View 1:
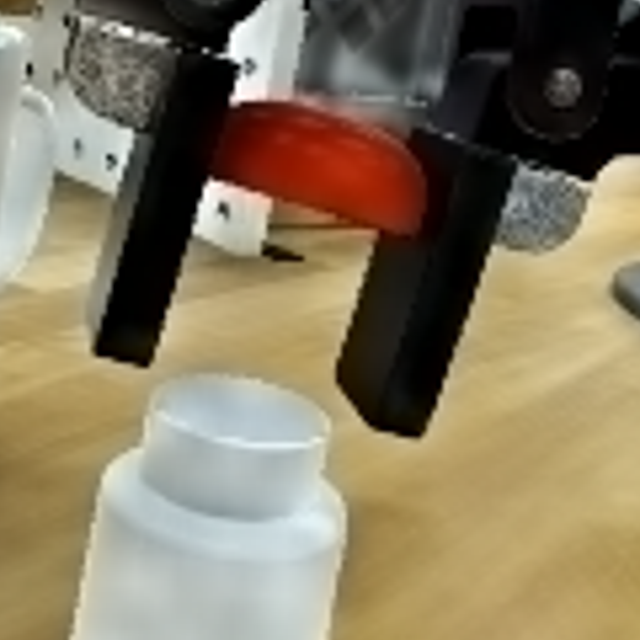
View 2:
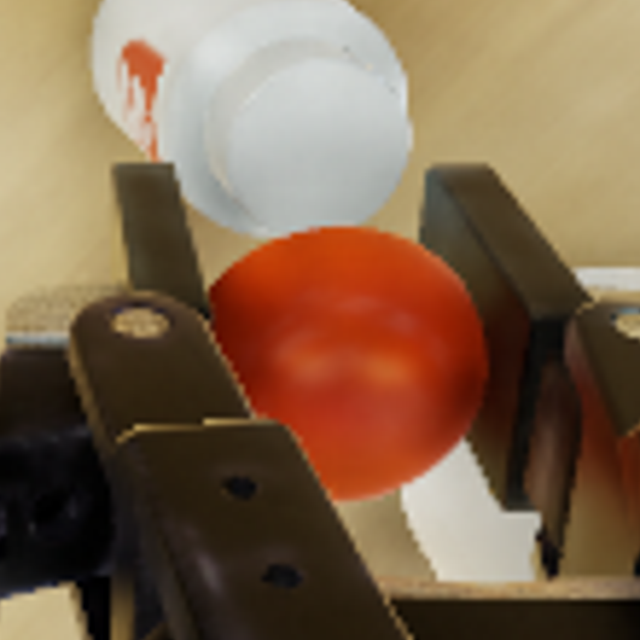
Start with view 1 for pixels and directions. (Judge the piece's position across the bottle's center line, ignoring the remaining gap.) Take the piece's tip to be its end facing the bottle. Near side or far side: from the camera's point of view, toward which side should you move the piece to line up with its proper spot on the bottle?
Near side
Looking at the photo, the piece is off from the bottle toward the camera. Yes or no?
No
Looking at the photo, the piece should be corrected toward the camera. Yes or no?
Yes
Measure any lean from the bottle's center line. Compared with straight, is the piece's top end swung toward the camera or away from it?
The top end is swung away from the camera.
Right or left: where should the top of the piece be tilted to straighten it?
left
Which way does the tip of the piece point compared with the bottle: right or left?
Left
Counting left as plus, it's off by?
-2.9 mm
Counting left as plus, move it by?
2.9 mm
